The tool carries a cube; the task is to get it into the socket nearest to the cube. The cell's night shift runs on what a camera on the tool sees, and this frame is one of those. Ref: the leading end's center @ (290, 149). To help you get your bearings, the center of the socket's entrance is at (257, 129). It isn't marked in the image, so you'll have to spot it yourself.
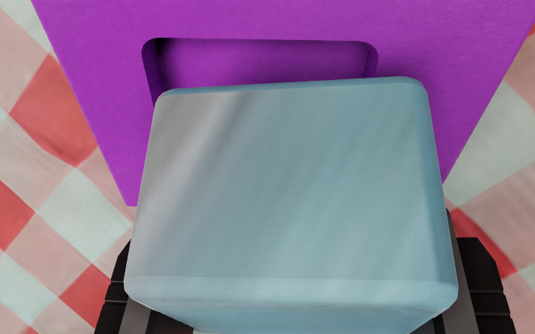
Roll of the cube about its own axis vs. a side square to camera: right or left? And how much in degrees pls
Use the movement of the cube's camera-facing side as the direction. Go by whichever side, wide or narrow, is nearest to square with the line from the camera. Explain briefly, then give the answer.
Across its leading end, its midline runs from (185, 152) to (405, 145)
Square to the camera, that would run from (183, 148) to (403, 149)
So it's rolled about 4° left
=> left, 4°
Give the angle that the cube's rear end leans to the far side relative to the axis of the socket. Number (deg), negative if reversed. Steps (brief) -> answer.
Leading end at (290, 149)
30 mm back along its center line: (289, 274)
If it were straight, that would be at (289, 264)
The difference has a component of 12.7 px to the far side
At about 2.18 px/mm, that's 12.7 / 2.18 = 5.8 mm
Its rear end leans asin(5.8 / 30) = 11° that way, so its leading end points to the near side
=> 11
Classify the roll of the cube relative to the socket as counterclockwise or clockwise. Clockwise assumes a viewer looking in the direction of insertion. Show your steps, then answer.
Across its leading end, its midline runs from (185, 152) to (405, 145)
Matched to the socket, that would run from (182, 146) to (402, 151)
So it's rolled about 6° counterclockwise
=> counterclockwise
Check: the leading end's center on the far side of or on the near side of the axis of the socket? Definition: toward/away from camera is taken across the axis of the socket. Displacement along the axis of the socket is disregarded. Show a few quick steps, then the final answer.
Leading end at (290, 149), socket at (257, 129)
Gap along the axis ≈ 10.9 mm
Pushed straight in, it lands at (291, 116)
Its miss has a component of 14.1 px to the near side
Scale that way ≈ 2.75 px/mm
Offset = 14.1 / 2.75 = 5.1 mm
=> near side
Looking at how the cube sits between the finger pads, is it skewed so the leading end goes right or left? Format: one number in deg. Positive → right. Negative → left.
0
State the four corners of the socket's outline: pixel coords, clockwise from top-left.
(131, 37), (387, 41), (346, 193), (173, 186)
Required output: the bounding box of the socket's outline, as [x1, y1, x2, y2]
[131, 37, 387, 193]
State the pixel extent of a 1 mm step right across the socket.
3.8
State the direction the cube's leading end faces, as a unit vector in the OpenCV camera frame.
[0.05, -0.90, 0.43]
